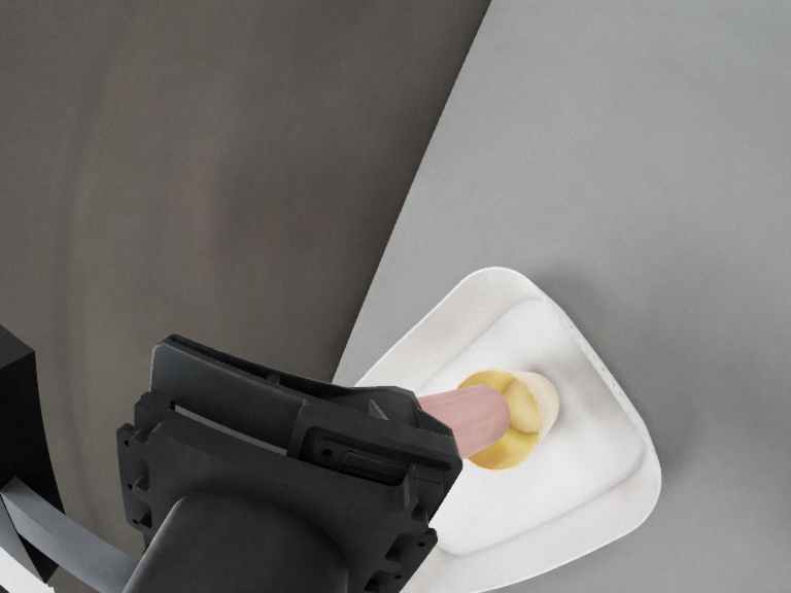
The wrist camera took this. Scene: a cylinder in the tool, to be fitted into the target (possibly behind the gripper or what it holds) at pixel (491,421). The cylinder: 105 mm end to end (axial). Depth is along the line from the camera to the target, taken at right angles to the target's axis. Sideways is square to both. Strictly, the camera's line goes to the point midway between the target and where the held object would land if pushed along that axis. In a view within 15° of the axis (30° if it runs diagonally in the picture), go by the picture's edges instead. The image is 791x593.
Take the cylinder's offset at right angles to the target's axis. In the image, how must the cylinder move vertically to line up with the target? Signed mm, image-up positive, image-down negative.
-6.9 mm
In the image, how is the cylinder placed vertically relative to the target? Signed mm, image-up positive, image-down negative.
+6.9 mm
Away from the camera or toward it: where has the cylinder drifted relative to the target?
Away from it
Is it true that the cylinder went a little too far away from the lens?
Yes
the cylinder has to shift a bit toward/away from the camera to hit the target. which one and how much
toward, 2.6 mm
